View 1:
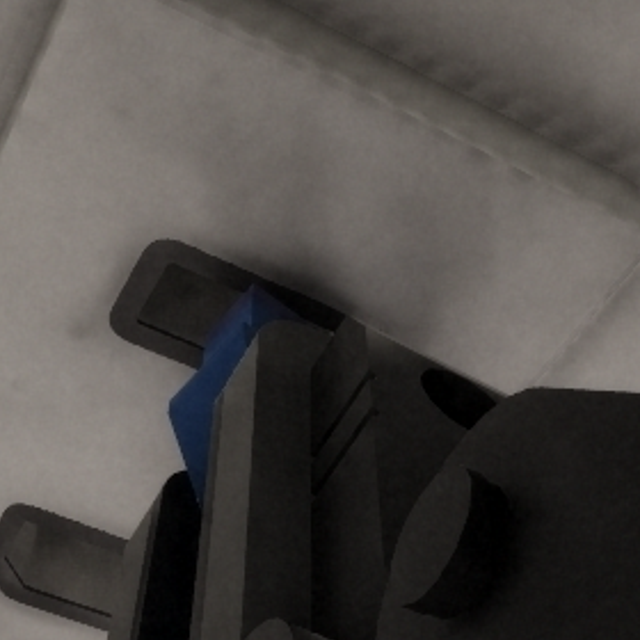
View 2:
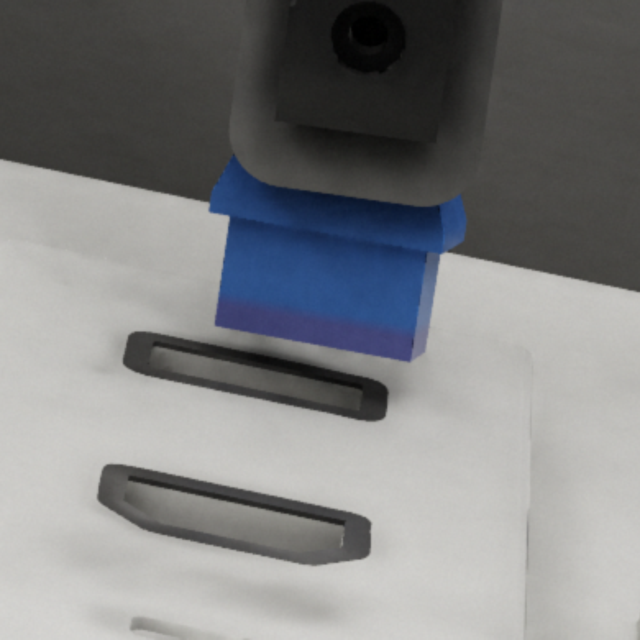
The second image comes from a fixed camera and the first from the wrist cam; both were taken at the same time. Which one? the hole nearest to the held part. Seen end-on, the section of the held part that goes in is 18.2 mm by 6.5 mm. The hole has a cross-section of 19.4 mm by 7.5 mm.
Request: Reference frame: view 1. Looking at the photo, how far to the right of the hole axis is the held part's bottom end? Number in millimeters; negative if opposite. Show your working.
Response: Leading end at [312, 368], hole at [252, 335]
Gap along the axis ≈ 3.9 mm
Pushed straight in, it lands at [313, 340]
Its miss has a component of 61.0 px right
Scale that way ≈ 11.47 px/mm
Offset = 61.0 / 11.47 = 5.3 mm
Answer: 5.3

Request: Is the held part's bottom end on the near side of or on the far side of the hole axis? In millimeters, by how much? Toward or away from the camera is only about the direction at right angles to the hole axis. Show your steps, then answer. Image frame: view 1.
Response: View 1: leading end at [312, 368], hole at [252, 335]
View 2: leading end at [319, 339], hole at [256, 375]
Let g be the gap along the axis, d the offset away from view 1's camera, and s the offset to the right in view 1
s ≈ 5.3 mm
In view 1 it looks 2.5 mm out along the axis: 0.63 g + 0.78 d - 0.03 s = 2.5
In view 2 it looks 4.4 mm out along the axis: 0.95 g - 0.29 d + 0.14 s = 4.4
Solving: g = 3.9 mm, d = 0.2 mm
Answer: 0.2 mm to the far side

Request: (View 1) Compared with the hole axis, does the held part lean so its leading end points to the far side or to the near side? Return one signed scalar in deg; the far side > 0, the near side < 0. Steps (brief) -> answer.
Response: If it were straight, the held part would be seen about 40° from end-on
It's seen about 31° from end-on
Its back end leans 40 - 31 = 9° to the near side, so its leading end points to the far side
Answer: 9

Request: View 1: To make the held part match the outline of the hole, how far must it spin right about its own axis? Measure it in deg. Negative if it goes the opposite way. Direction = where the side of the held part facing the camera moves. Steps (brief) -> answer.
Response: Across its leading end, its midline runs from [229, 309] to [392, 425]
Matched to the hole, that would run from [217, 324] to [404, 411]
So it's rolled about 11° right
Answer: -11
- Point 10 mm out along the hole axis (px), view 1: [247, 411]
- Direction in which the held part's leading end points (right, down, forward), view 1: [0.00, -0.56, 0.83]
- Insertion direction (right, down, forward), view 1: [0.02, -0.68, 0.73]
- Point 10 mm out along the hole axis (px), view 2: [278, 271]
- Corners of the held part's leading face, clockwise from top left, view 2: [213, 326], [230, 315], [425, 352], [411, 362]
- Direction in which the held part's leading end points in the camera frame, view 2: [-0.13, 0.98, 0.13]
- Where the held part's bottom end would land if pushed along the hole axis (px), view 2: [311, 379]

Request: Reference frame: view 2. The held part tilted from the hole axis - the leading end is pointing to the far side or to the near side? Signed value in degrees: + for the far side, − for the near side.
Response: -8

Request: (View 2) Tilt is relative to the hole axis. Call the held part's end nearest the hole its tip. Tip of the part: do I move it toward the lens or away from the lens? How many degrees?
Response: Away from the lens, 8°

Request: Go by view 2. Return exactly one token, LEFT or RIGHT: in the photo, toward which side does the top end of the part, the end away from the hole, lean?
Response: LEFT

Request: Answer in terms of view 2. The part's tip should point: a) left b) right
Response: a
